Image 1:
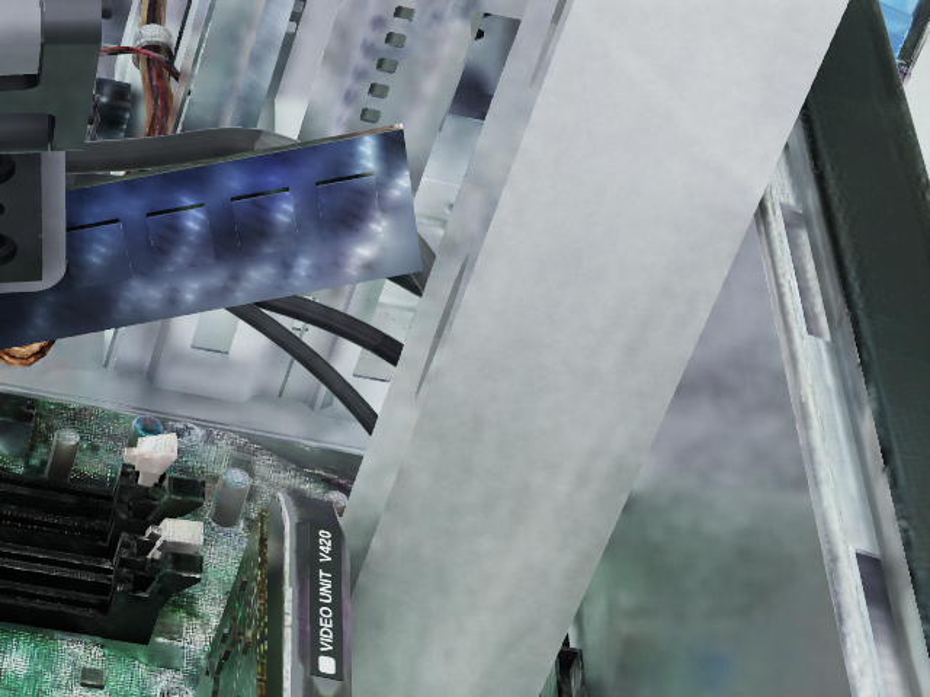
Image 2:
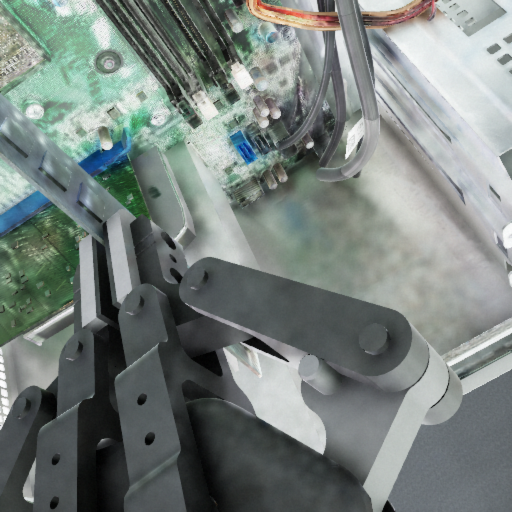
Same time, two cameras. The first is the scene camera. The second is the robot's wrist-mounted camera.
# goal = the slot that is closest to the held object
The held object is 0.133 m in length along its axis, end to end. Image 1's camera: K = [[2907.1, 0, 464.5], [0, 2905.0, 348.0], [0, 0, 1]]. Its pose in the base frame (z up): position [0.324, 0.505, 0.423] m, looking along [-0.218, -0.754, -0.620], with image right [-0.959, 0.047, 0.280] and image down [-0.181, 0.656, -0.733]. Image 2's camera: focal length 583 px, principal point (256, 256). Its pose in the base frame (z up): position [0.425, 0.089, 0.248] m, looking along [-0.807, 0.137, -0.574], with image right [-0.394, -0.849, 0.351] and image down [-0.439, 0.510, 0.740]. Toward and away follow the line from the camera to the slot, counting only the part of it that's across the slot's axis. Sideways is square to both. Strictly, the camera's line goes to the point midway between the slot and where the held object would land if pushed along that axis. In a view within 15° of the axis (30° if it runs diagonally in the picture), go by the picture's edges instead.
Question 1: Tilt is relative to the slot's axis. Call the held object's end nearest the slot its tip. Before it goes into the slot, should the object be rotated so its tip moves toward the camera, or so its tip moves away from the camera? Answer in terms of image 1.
It should be rotated so its tip moves away from the camera.
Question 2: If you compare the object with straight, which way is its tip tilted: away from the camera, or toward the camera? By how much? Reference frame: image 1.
Toward the camera, 7.8 degrees
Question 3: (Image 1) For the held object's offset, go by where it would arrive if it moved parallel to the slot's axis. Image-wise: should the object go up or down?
Down
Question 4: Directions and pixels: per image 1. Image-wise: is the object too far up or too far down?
Too far up
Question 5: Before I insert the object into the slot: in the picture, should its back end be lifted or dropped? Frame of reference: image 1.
Lifted
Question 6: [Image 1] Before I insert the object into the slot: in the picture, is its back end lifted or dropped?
Dropped
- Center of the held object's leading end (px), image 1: (412, 198)
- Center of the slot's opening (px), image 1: (441, 326)
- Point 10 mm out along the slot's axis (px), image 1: (381, 315)
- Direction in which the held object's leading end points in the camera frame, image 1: [0.98, -0.19, 0.07]
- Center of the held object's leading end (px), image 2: (254, 348)
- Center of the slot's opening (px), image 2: (224, 338)
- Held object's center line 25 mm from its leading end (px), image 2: (211, 310)
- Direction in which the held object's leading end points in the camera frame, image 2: [0.60, 0.61, 0.51]
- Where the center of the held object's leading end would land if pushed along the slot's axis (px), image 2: (263, 355)
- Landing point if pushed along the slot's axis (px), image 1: (464, 209)
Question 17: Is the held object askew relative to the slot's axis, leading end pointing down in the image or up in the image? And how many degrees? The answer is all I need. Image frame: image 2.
3.0° down
